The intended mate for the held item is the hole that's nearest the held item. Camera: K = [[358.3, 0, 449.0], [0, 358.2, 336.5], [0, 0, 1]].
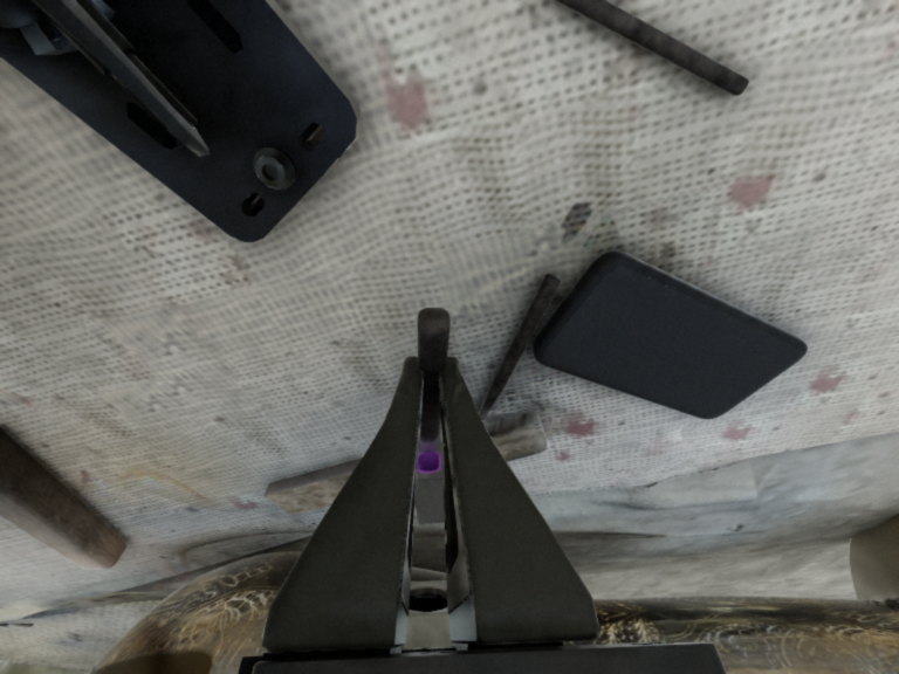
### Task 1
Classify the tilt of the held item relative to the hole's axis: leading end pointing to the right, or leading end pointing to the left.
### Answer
Left

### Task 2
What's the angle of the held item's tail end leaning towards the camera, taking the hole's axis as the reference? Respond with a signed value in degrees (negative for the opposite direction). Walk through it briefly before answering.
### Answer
If it were straight, the held item would be seen about 34° from end-on
It's seen about 21° from end-on
Its tail end leans 34 - 21 = 13° nearer to the camera, so its leading end points further from the camera
Answer: 13

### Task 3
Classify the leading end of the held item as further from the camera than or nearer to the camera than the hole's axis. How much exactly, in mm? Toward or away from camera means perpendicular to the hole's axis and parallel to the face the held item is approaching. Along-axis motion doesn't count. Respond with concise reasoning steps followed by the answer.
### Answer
Leading end at (427, 450), hole at (428, 461)
Gap along the axis ≈ 4.8 mm
Pushed straight in, it lands at (428, 456)
Its miss has a component of 5.1 px further from the camera
Scale that way ≈ 1.84 px/mm
Offset = 5.1 / 1.84 = 2.8 mm
Answer: 2.8 mm further

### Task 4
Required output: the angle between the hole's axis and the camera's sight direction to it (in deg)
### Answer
32

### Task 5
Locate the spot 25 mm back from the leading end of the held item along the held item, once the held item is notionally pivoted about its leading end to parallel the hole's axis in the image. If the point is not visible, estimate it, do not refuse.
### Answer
(423, 417)
